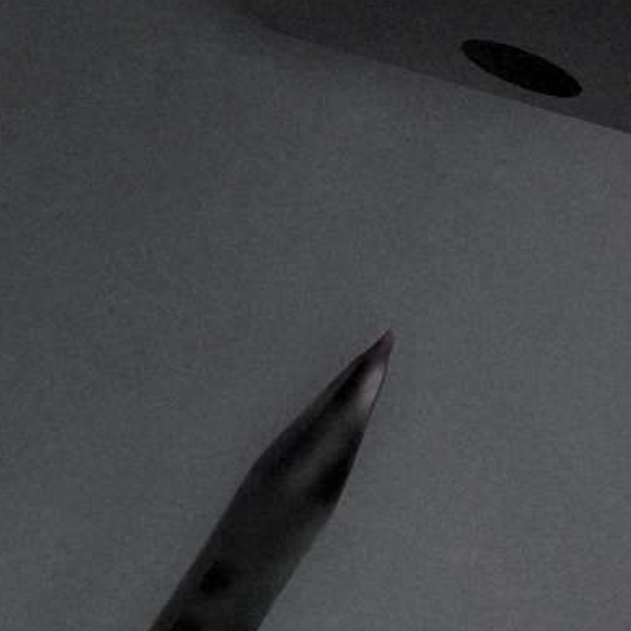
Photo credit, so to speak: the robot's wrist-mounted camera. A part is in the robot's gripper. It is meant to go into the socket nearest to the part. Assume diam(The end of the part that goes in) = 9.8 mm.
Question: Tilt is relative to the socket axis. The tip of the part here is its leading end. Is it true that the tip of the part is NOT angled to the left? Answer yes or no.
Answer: yes
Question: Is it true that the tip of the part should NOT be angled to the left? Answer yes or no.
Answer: no
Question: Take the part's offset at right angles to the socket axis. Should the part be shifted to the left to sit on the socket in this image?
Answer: No
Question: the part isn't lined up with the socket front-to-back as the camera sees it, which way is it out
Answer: back, away from the camera
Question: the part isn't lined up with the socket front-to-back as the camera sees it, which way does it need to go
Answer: forward, toward the camera
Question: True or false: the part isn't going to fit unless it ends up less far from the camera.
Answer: True
